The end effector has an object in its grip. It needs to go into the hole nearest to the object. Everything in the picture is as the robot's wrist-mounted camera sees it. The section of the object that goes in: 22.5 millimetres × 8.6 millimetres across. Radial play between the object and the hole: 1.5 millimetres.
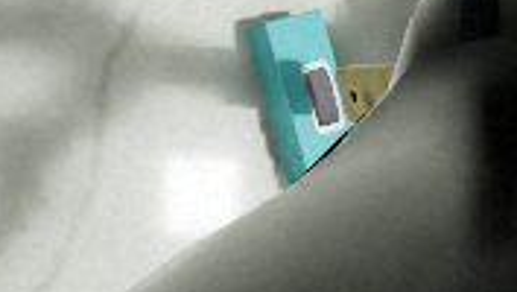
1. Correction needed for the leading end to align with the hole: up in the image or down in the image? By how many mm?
down, 0.3 mm
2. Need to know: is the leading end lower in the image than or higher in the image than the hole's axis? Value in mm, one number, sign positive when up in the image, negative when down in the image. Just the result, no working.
0.3
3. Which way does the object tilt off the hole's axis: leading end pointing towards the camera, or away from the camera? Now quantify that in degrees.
0°
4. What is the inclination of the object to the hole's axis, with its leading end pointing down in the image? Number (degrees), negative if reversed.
-3
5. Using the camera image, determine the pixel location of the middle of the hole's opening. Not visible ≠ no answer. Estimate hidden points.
[322, 96]
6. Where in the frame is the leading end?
[347, 93]
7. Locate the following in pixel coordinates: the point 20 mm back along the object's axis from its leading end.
[369, 93]
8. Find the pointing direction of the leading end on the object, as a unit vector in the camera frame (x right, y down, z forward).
[-0.40, 0.01, 0.92]
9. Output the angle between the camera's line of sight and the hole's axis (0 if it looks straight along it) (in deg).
23°
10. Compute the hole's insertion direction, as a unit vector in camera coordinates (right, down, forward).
[-0.40, 0.07, 0.91]
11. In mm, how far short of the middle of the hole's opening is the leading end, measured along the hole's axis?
Unclear at this size: probably 1 to 37 mm. A closer look would settle it.
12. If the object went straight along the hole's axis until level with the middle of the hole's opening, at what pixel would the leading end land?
[319, 96]
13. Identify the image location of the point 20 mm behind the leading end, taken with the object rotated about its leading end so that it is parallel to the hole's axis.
[369, 90]
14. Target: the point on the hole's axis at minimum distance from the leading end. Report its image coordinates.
[351, 93]
